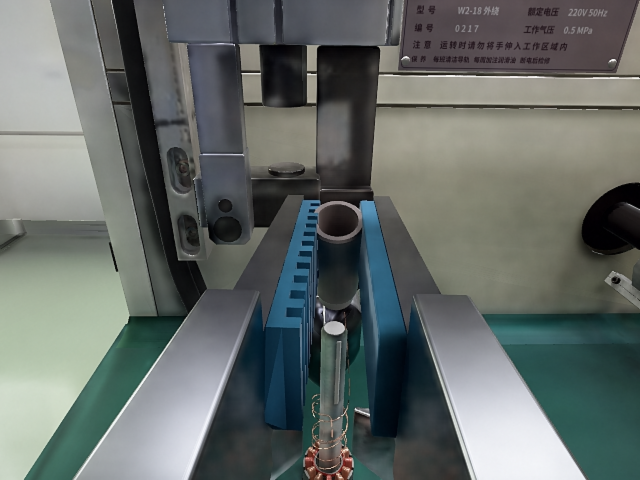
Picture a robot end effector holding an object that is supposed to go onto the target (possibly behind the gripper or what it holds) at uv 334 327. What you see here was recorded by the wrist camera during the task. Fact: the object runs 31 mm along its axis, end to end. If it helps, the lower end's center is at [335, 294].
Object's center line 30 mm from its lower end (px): [337, 221]
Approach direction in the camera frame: [-0.01, 0.89, 0.45]
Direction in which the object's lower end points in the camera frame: [0.02, 0.60, 0.80]
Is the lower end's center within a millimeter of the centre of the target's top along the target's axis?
No
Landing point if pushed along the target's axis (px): [334, 332]
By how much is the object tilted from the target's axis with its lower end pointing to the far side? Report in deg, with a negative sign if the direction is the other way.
27
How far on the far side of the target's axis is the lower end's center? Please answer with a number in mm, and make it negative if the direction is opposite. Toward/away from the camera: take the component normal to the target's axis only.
-1.8
